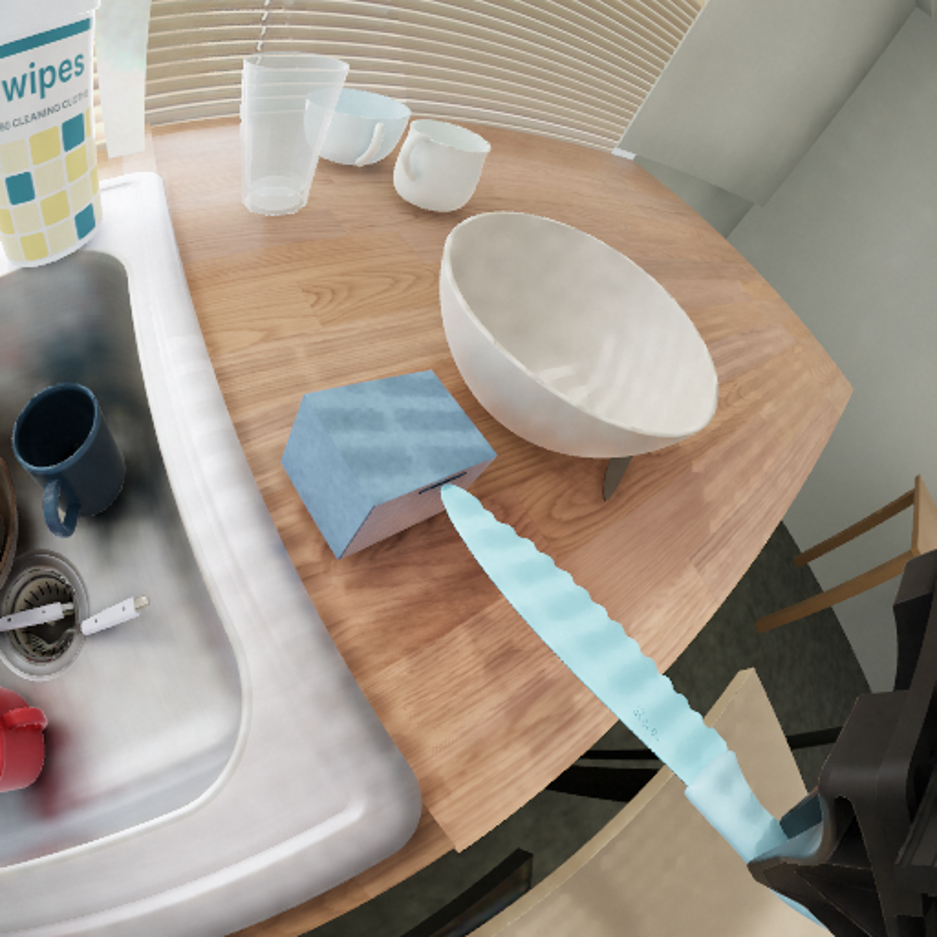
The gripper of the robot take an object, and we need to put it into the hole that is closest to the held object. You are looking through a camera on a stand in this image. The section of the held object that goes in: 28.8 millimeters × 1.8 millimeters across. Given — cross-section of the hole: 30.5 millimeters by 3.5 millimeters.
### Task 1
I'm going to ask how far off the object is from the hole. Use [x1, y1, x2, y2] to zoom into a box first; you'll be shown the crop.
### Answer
[350, 390, 640, 680]
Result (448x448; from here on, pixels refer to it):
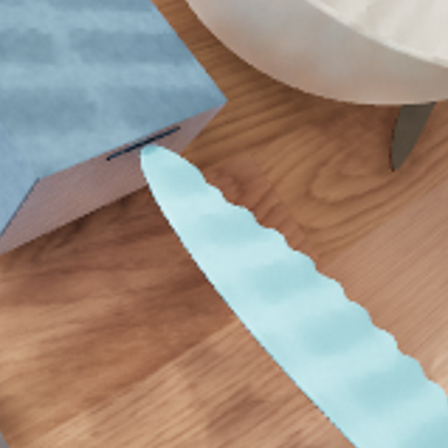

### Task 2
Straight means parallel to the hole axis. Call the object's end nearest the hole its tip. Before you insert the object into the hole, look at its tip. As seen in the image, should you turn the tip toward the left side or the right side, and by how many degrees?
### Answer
The right side, 4 degrees

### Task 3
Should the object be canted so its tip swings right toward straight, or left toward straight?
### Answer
Right

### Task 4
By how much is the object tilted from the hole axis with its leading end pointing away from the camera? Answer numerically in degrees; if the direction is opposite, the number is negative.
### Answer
+14

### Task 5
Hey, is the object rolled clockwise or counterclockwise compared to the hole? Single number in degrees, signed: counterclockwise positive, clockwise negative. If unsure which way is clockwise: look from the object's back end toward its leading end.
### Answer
-4

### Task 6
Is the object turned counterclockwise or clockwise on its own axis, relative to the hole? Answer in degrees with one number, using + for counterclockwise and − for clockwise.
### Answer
-4

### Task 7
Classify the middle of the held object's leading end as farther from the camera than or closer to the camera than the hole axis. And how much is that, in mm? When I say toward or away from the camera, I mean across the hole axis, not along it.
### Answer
Can't tell exactly from this view: probably between 5 mm closer and 9 mm farther. A closer look or another angle would help.
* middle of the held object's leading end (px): [147, 146]
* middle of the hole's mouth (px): [145, 142]
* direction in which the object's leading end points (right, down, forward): [-0.60, -0.66, 0.45]
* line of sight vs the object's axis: 63°
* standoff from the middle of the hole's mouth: 1 mm
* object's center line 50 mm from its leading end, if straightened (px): [253, 291]
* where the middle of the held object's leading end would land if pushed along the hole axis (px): [145, 142]
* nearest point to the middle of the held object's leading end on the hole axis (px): [148, 145]
